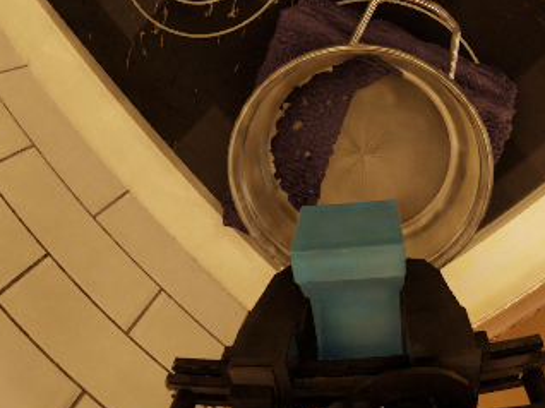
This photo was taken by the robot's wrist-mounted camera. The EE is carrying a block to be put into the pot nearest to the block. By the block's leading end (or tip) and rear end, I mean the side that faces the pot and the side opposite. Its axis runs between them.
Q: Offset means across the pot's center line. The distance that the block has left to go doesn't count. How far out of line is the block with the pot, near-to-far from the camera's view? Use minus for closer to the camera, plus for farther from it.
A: +26.3 mm

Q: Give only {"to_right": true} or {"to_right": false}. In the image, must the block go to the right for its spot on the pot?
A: {"to_right": false}

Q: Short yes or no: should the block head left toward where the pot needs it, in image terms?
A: Yes

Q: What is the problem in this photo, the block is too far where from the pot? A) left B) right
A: B

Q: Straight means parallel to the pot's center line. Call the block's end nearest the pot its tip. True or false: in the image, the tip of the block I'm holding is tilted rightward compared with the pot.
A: False

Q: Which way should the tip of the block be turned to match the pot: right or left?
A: Right

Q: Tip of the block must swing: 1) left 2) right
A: 2
